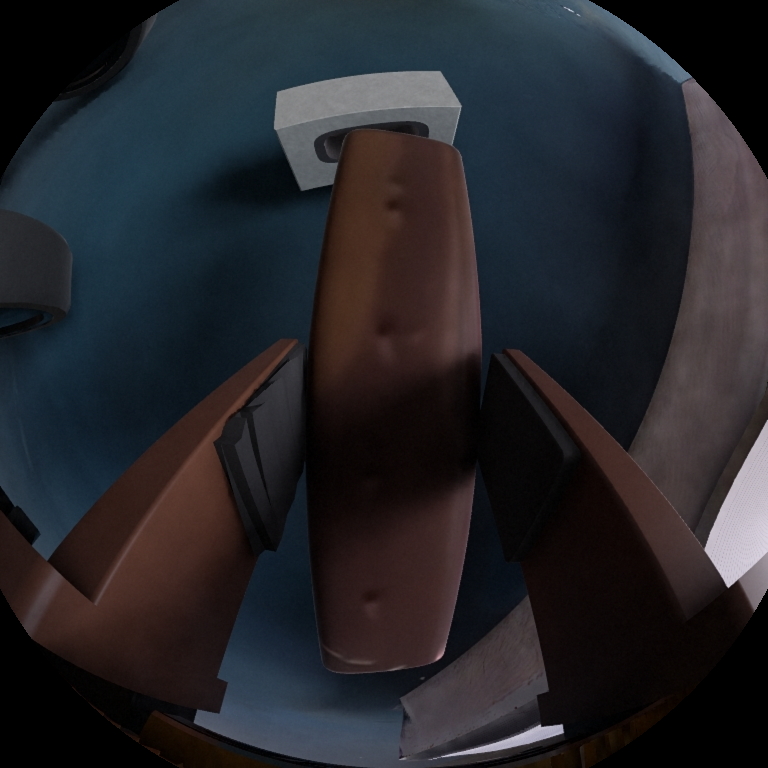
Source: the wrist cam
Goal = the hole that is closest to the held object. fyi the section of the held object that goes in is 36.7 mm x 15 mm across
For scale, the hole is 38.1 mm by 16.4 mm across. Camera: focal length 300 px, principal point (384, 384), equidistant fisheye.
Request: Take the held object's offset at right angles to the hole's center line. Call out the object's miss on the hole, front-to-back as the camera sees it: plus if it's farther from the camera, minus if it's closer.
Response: -19.4 mm
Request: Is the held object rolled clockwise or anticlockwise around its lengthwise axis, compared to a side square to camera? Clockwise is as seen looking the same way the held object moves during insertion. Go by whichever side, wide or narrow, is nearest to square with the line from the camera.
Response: Clockwise
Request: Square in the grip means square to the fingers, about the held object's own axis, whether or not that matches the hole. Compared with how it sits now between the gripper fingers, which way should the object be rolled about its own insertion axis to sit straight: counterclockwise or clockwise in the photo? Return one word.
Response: counterclockwise
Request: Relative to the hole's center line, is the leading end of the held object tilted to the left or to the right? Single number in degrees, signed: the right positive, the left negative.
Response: 12
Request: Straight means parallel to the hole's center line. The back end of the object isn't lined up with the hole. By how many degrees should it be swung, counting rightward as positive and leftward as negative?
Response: +12°
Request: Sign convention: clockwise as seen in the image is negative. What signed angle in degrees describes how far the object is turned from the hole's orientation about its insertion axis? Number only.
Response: -11
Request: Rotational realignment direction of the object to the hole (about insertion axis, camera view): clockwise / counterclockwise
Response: counterclockwise
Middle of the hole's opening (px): (372, 141)
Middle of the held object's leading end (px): (402, 143)
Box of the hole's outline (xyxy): [325, 124, 418, 158]
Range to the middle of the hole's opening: 13.4 cm
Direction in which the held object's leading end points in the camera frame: [0.04, -1.00, 0.01]
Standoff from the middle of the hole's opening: 26.2 mm
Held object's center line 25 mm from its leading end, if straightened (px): (419, 202)
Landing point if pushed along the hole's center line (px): (387, 101)
